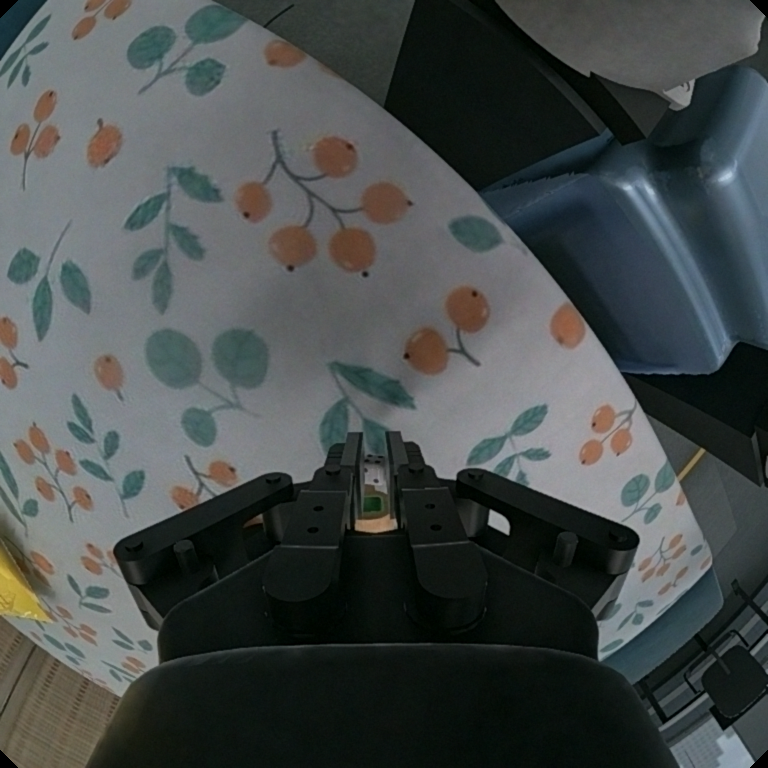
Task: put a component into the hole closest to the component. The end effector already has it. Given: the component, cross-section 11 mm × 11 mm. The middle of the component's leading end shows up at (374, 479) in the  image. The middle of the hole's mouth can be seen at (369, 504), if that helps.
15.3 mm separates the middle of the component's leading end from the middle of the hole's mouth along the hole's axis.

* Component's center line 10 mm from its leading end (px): (373, 460)
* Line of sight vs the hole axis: 53°
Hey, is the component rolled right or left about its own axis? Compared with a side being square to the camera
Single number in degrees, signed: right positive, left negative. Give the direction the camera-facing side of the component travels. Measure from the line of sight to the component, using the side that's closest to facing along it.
-17
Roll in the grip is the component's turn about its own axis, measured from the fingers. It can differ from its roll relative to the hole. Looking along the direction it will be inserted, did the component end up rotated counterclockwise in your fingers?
No
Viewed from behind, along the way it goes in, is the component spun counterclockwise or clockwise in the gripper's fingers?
clockwise
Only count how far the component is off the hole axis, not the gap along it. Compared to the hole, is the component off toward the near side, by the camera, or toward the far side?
Toward the near side, 2 mm.
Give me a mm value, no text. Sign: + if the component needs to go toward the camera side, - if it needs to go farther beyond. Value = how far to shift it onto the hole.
-2
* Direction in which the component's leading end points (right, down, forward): [0.02, 0.96, 0.29]
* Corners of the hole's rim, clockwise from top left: (356, 497), (380, 496), (382, 510), (357, 512)
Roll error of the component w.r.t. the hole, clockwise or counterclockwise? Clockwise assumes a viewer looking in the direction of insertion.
Clockwise
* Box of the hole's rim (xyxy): [356, 496, 382, 512]
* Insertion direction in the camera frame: [0.01, 0.95, 0.31]
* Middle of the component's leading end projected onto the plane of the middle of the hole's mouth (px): (375, 506)
